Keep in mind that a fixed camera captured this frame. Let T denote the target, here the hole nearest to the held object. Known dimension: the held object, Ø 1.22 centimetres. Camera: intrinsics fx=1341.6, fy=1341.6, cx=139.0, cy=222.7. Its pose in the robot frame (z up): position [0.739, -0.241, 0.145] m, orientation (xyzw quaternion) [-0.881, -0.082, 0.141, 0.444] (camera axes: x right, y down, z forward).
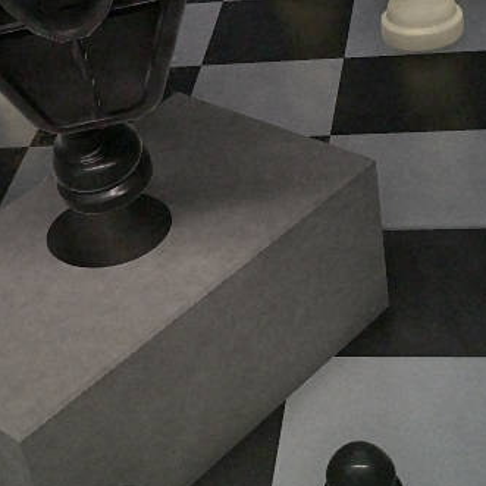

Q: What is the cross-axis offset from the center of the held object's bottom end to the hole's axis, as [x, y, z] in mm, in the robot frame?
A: [-1.6, 0.6, 0.0]
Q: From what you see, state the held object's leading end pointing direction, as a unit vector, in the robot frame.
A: [0.10, 0.14, -0.99]
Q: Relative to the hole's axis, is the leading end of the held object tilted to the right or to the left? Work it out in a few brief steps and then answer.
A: Leading end at x=108, y=181
10 mm back along its center line: x=81, y=121
If it were straight, that would be at x=92, y=113
The difference has a component of 12.2 px to the left
At about 8.29 px/mm, that's 12.2 / 8.29 = 1.5 mm
Its top leans asin(1.5 / 10) = 9° that way, so its leading end points to the right
Final answer: Right
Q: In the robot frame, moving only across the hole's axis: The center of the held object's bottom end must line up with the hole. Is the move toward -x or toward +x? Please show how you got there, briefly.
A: Move to the right ≈ -1.3 mm, along [0.91, 0.41, 0.00]
Move further from the camera ≈ 1.2 mm, along [-0.41, 0.91, 0.00]
x: -1.3 × 0.91 + 1.2 × -0.41 = -1.7 mm
Final answer: -x
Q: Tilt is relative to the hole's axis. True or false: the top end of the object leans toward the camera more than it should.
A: True
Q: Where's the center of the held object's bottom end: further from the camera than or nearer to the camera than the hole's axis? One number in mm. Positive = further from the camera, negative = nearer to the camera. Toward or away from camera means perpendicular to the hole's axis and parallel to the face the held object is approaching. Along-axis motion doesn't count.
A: -1.2
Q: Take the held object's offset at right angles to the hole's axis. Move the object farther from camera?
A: Yes
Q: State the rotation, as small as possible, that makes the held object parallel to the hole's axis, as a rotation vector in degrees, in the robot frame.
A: [-8, 6, 0]
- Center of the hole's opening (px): x=108, y=228
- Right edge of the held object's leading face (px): x=154, y=165
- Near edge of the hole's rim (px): x=117, y=265
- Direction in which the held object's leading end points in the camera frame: [0.30, 0.71, 0.63]
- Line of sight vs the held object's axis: 53°
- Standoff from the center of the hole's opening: 7.7 mm
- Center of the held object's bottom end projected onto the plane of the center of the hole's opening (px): x=119, y=231
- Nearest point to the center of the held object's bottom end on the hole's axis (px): x=97, y=179
